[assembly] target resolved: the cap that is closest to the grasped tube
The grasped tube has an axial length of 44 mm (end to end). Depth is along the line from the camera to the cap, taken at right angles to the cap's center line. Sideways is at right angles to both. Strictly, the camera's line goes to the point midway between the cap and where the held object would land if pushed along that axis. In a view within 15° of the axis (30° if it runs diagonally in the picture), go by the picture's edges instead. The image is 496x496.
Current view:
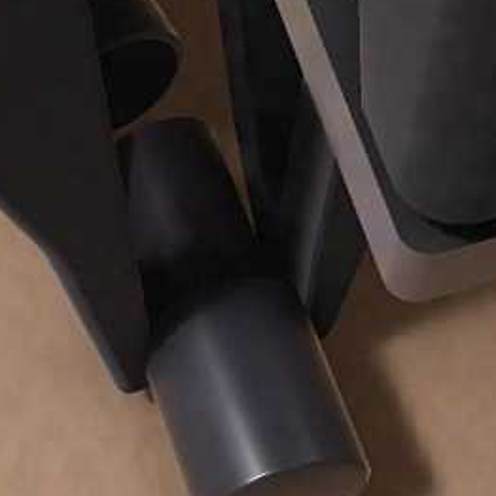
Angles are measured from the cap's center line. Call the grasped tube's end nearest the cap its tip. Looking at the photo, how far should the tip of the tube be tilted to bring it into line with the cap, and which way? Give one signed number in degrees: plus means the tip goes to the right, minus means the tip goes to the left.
-8.8°
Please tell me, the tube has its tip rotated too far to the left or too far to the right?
Too far to the right.
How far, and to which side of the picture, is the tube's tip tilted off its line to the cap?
8.8° to the right
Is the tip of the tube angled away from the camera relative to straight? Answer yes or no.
yes
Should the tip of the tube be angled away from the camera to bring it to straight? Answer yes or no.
no
